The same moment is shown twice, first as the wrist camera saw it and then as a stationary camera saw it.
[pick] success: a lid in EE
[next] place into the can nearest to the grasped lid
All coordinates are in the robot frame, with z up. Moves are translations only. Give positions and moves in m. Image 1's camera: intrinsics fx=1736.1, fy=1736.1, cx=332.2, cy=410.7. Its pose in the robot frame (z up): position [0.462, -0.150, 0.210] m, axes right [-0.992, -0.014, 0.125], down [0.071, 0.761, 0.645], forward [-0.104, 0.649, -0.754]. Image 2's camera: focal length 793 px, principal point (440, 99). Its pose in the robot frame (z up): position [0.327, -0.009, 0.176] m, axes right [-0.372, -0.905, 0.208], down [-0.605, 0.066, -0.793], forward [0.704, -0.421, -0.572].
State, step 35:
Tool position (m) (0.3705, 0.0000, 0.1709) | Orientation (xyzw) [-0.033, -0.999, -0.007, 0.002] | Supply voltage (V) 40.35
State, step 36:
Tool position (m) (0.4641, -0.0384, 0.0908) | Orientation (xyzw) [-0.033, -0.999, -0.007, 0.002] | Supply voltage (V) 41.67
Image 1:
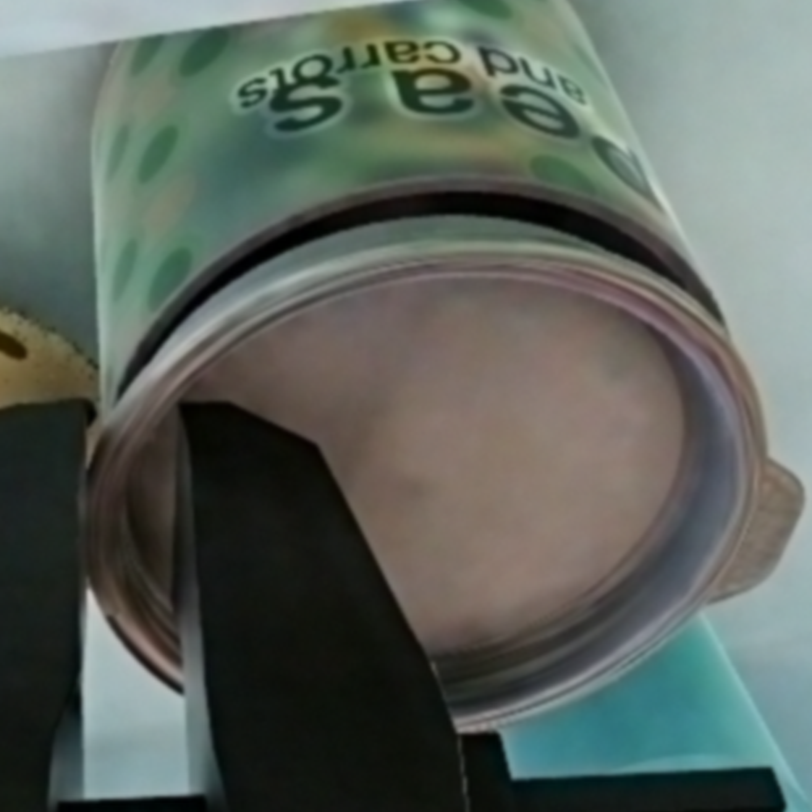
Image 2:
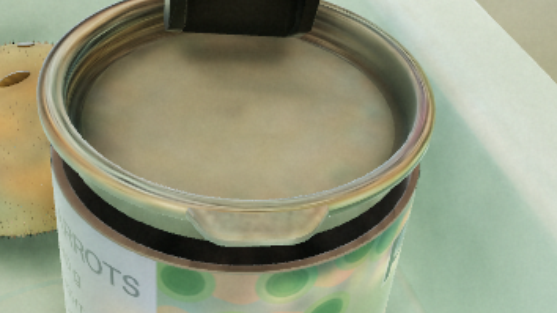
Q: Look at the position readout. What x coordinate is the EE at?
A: 0.4641 m
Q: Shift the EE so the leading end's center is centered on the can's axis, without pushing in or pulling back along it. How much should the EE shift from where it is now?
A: (-0.0013, 0.0000, 0.0000)
